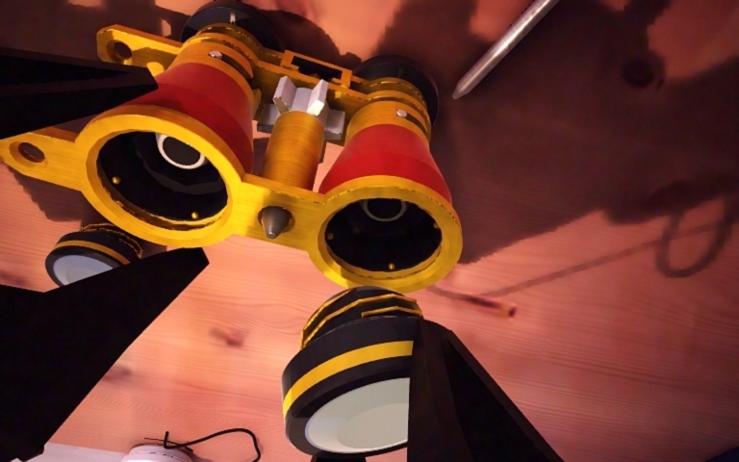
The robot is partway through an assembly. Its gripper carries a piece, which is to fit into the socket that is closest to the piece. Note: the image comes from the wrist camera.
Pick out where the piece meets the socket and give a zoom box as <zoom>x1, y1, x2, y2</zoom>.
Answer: <zoom>210, 100, 560, 450</zoom>
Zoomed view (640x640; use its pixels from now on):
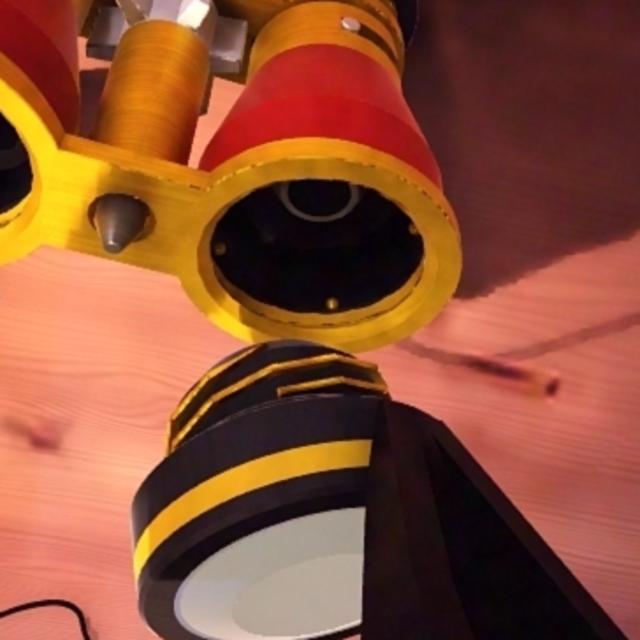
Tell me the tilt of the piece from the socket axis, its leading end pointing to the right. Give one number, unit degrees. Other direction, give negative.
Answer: -15
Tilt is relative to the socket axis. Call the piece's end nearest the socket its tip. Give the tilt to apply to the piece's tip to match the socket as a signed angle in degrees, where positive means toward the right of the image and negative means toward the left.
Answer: +15°
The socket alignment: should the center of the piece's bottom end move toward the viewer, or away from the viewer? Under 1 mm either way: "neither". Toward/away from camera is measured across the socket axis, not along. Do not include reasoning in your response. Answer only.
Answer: Toward
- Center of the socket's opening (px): (316, 268)
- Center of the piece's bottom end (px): (271, 389)
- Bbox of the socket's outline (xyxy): [200, 181, 434, 341]
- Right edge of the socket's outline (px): (433, 276)
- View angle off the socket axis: 47°
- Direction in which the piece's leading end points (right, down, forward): [-0.21, -0.69, 0.69]
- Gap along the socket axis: 23.5 mm
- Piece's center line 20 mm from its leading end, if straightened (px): (262, 493)
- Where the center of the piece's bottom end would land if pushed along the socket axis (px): (280, 288)
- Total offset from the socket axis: 9.1 mm
